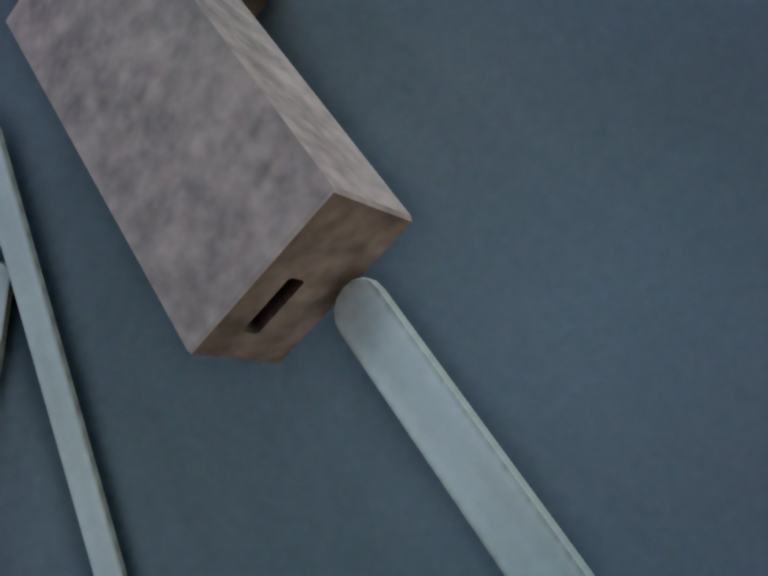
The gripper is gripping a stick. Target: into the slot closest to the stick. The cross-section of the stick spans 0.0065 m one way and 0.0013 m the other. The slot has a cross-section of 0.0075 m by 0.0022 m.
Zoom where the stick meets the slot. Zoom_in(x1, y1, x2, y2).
zoom_in(120, 40, 560, 480)
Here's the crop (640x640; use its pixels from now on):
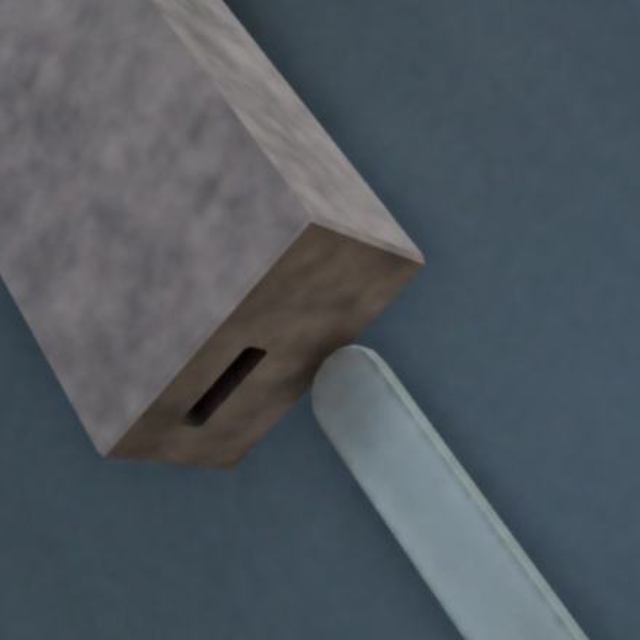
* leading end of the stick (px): (328, 361)
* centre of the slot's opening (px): (223, 387)
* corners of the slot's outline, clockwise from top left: (247, 345), (269, 350), (199, 427), (176, 424)
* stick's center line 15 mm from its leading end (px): (451, 535)
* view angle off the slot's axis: 59°
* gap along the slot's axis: 0.9 mm
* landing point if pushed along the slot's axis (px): (321, 351)
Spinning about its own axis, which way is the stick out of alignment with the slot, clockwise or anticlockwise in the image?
It's out anticlockwise.
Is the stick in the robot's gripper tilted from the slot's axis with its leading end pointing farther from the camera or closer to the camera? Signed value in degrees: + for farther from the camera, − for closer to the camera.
-1
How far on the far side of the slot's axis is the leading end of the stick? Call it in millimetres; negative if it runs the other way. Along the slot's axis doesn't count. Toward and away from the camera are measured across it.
3.1
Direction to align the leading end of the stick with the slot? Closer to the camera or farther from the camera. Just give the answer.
closer
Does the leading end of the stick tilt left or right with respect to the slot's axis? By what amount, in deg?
0°
